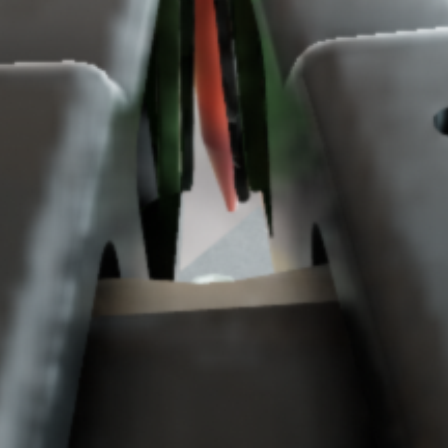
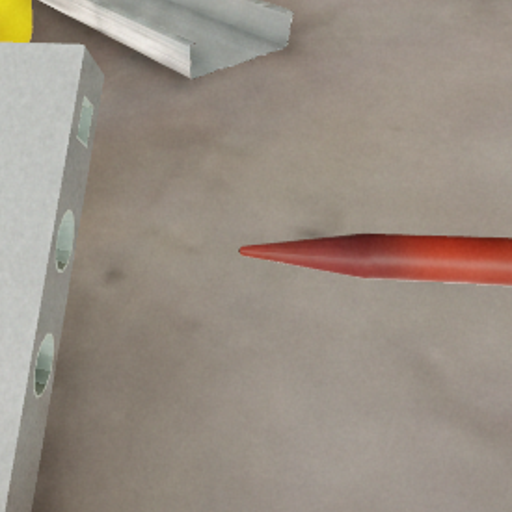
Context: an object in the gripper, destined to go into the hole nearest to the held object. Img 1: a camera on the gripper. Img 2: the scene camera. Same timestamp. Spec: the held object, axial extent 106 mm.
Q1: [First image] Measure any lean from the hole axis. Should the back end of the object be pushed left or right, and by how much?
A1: Right, 8°
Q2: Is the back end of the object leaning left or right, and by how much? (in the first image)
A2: Left, 8°
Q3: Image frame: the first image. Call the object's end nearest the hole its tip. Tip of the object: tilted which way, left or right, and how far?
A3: 8° to the right
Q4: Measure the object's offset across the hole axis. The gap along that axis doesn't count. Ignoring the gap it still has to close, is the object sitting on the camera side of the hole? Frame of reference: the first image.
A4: Yes
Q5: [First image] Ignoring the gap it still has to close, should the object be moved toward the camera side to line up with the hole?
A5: No
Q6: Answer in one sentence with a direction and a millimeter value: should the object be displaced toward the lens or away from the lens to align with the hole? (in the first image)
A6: It should be displaced 4.3 mm away from the lens.
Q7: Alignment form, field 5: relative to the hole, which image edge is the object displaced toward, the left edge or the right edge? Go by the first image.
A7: Right edge
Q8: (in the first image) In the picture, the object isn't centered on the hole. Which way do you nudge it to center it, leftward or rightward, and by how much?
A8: Leftward, 0.7 mm
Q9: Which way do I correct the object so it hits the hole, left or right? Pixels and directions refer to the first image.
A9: left
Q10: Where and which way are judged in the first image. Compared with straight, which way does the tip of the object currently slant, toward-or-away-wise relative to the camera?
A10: Away from the camera
